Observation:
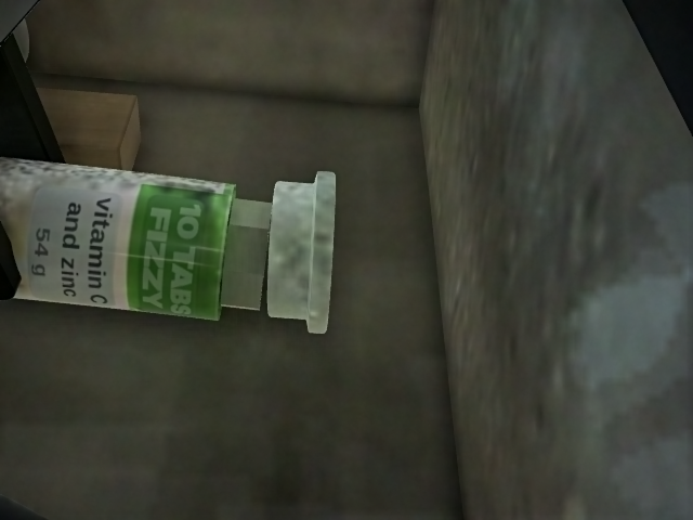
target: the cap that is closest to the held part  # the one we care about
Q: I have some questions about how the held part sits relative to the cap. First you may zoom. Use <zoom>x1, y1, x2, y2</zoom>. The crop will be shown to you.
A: <zoom>0, 60, 360, 420</zoom>
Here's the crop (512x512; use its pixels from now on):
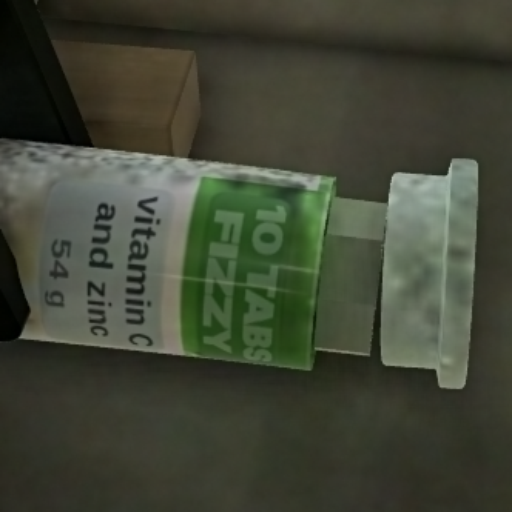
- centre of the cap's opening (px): [389, 269]
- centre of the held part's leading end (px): [378, 281]
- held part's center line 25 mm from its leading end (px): [209, 261]
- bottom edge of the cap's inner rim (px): [384, 361]
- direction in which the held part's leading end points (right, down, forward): [0.99, 0.12, 0.10]
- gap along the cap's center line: 2 mm
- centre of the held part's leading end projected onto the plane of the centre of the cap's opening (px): [389, 281]

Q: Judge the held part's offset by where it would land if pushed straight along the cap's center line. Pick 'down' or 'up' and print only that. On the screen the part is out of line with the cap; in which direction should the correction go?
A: up

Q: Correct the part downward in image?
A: No

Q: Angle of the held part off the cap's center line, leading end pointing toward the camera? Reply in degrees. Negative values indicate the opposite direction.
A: -3

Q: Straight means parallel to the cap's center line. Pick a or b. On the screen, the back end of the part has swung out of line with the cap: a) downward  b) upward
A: b

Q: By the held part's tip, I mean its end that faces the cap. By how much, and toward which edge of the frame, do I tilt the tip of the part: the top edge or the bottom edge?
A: 4° toward the top edge

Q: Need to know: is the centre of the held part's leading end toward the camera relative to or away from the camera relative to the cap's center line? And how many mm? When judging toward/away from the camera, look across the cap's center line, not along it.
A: Hard to tell from this view: somewhere between 7 mm toward and 11 mm away. I'd look again from closer, or from another side.
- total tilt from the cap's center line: 5°
